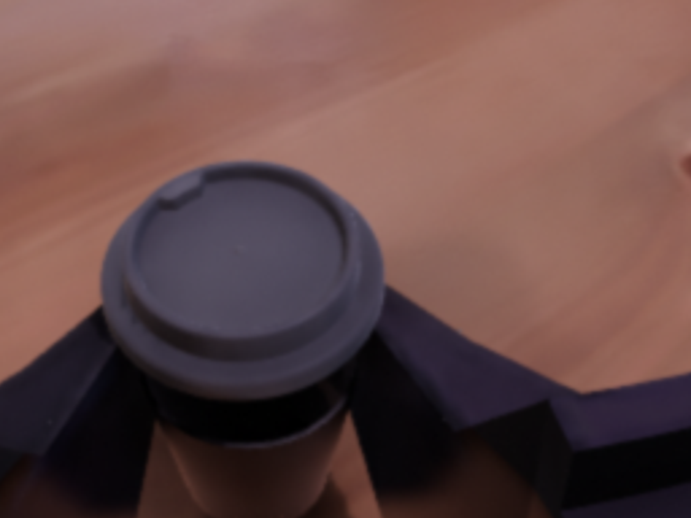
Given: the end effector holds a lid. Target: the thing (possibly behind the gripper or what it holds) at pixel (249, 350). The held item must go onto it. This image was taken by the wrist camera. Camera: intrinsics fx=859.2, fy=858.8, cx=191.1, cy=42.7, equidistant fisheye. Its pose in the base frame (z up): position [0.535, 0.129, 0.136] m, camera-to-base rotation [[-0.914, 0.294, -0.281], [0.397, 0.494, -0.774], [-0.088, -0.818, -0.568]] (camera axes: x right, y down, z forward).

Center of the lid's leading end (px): [242, 280]
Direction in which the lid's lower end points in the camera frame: [0.08, 0.81, 0.58]
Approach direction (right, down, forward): [0.09, 0.82, 0.57]
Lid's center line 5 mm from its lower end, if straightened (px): [240, 255]
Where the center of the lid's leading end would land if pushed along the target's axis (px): [246, 332]
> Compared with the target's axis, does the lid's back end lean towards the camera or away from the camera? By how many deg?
1° towards
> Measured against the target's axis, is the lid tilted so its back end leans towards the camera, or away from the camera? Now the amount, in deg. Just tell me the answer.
1° towards
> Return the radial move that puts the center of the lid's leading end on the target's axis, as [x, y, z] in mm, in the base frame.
[0.9, 2.9, 0.0]
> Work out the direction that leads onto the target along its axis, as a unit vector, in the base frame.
[0.00, 0.00, -1.00]
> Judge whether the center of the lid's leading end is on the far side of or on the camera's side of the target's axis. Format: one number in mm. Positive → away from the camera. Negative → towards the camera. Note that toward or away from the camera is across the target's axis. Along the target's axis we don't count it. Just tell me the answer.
3.1
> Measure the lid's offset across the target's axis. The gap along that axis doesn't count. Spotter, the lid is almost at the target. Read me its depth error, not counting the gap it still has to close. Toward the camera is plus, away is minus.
-3.1 mm
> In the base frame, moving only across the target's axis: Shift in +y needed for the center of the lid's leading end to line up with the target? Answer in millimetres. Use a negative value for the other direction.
2.9
